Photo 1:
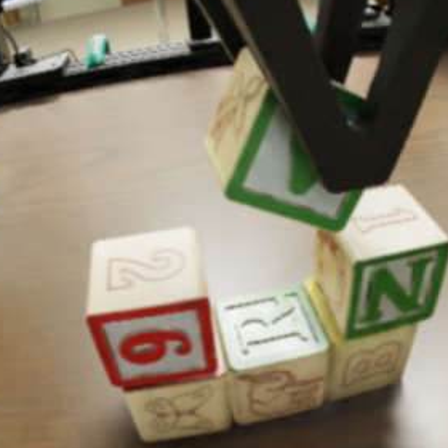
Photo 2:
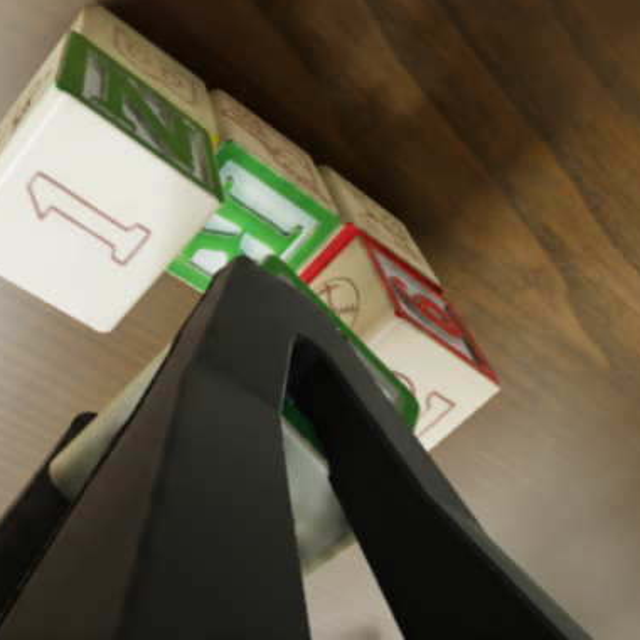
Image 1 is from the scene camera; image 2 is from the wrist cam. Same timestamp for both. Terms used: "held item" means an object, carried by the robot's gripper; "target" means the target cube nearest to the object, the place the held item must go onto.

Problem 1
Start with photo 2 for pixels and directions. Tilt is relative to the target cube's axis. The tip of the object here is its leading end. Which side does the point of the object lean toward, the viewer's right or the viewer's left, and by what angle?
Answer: The viewer's right, 22°
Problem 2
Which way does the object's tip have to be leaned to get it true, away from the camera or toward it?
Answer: Toward
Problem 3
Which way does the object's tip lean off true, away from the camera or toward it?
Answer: Away
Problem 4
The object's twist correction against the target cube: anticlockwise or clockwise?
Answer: The twist correction is anticlockwise.
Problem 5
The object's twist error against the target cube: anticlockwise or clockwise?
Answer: The twist error is clockwise.
